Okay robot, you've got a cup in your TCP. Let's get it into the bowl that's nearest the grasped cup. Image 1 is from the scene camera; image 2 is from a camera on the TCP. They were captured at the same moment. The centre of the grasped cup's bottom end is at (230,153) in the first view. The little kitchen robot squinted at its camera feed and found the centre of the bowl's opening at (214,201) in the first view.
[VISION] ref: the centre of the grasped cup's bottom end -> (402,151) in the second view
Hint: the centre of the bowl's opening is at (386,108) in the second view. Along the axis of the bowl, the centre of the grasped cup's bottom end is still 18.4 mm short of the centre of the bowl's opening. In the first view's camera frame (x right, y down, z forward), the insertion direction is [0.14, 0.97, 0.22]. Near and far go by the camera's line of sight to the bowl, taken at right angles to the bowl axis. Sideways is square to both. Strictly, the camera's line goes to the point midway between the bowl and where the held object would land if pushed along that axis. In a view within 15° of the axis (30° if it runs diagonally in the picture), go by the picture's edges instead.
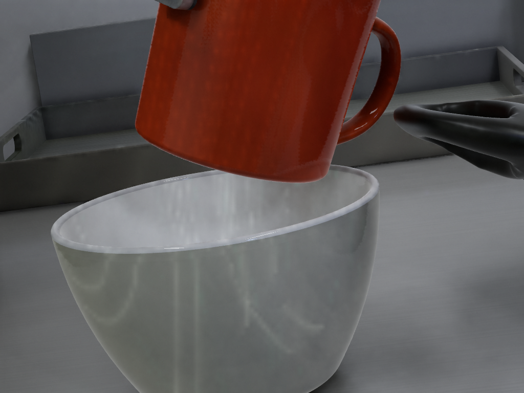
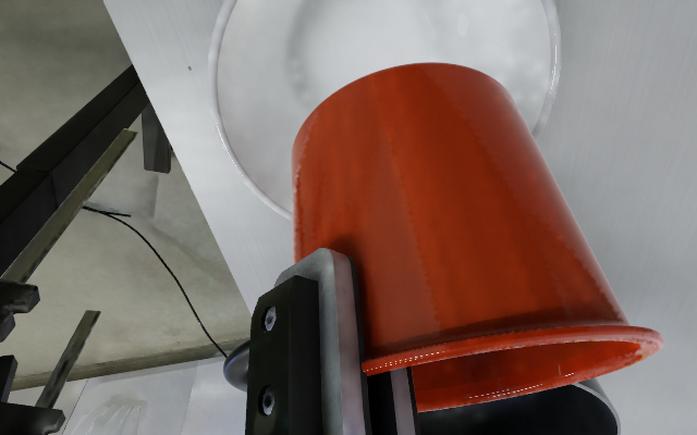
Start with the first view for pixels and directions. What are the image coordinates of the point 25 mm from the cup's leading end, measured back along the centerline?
(245,92)

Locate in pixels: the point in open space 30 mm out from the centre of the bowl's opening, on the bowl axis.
(203,128)

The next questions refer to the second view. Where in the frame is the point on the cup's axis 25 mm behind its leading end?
(416,209)

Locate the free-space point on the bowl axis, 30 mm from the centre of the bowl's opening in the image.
(400,144)

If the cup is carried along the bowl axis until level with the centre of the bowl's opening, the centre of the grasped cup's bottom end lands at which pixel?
(393,129)

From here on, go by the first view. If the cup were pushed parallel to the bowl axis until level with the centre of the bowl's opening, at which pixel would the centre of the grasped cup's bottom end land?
(237,197)

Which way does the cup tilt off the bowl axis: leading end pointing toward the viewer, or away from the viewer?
Away

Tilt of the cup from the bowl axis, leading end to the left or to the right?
Left

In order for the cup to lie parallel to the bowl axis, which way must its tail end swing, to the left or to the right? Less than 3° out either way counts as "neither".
Left

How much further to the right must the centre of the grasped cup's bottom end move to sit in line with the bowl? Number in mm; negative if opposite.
-9.1

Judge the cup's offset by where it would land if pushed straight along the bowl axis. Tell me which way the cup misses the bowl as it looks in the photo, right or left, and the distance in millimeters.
Right, 9.1 millimeters
